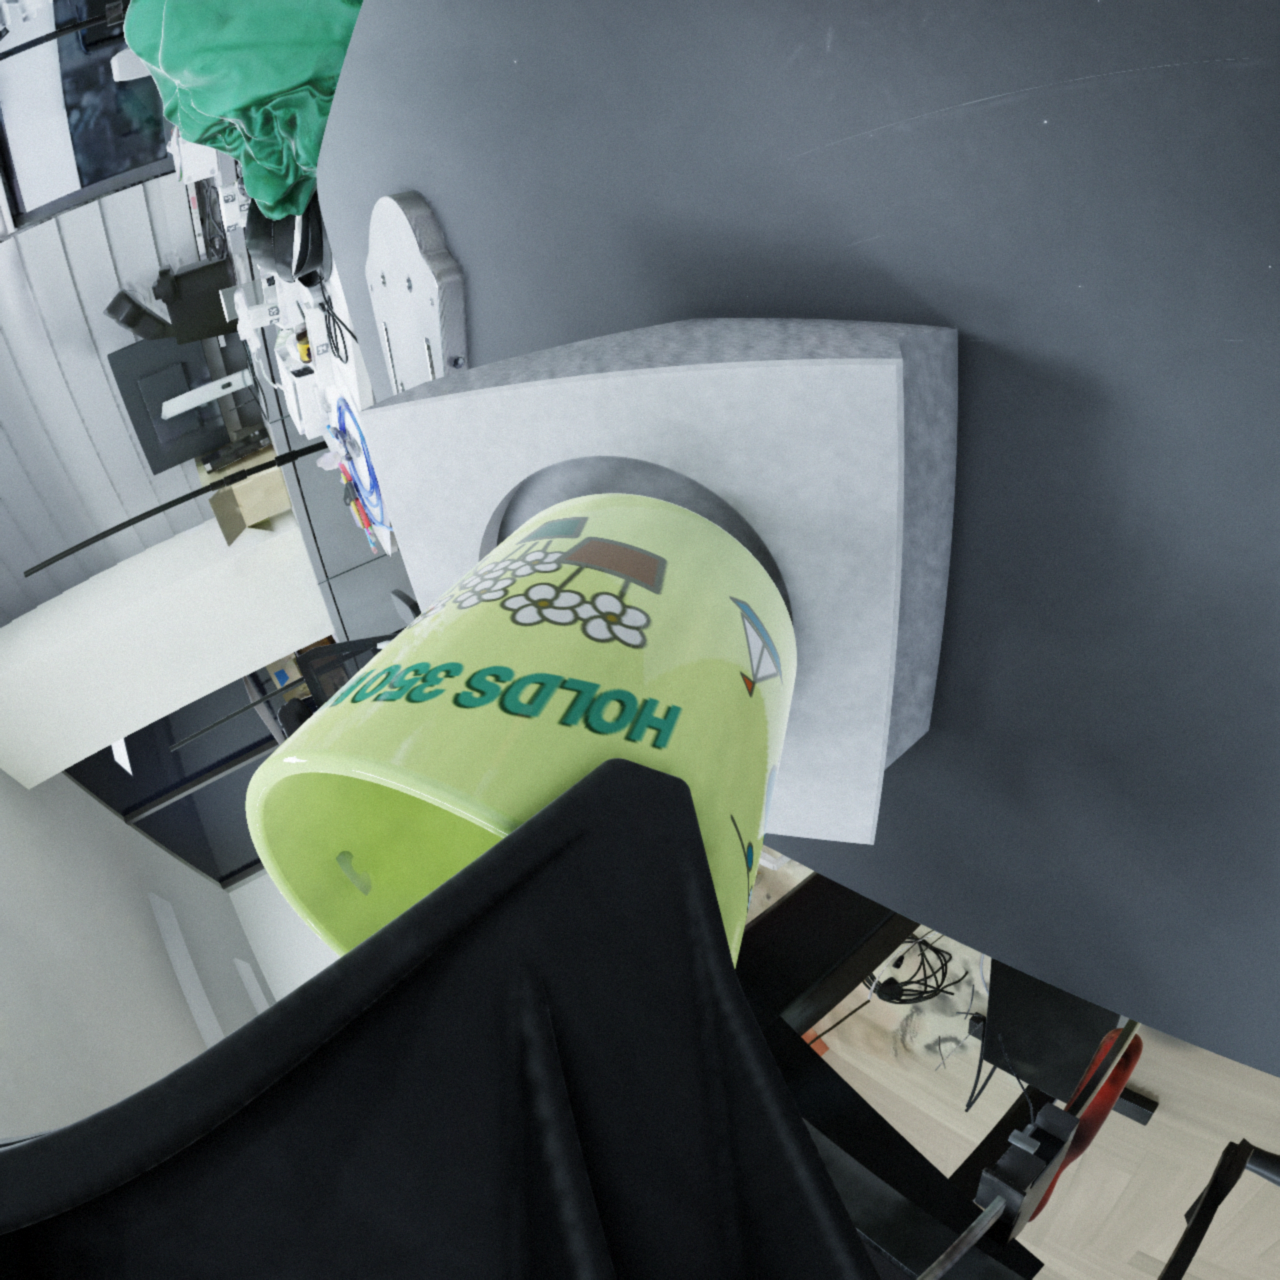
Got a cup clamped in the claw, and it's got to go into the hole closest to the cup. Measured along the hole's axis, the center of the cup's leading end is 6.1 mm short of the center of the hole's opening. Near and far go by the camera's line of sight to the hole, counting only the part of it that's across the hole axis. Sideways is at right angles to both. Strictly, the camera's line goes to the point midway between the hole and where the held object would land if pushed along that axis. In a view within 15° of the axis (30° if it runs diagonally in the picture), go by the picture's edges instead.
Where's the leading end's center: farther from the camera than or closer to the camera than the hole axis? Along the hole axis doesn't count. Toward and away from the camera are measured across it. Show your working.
Leading end at [634, 644], hole at [624, 617]
Gap along the axis ≈ 6.1 mm
Pushed straight in, it lands at [642, 631]
Its miss has a component of 2.6 px farther from the camera
Scale that way ≈ 2.93 px/mm
Offset = 2.6 / 2.93 = 0.9 mm
Answer: Farther
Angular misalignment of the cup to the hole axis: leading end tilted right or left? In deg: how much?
Left, 1 degree
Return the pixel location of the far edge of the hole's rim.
[565, 713]
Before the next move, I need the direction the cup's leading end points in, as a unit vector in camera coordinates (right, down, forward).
[0.29, -0.52, 0.80]
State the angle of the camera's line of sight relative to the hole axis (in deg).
39 degrees
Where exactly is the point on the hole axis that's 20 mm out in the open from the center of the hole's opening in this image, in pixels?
[595, 660]
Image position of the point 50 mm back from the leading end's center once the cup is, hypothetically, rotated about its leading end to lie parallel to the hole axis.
[553, 779]
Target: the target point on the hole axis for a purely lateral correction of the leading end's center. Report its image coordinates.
[615, 629]
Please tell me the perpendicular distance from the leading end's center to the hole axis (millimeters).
6.2 mm
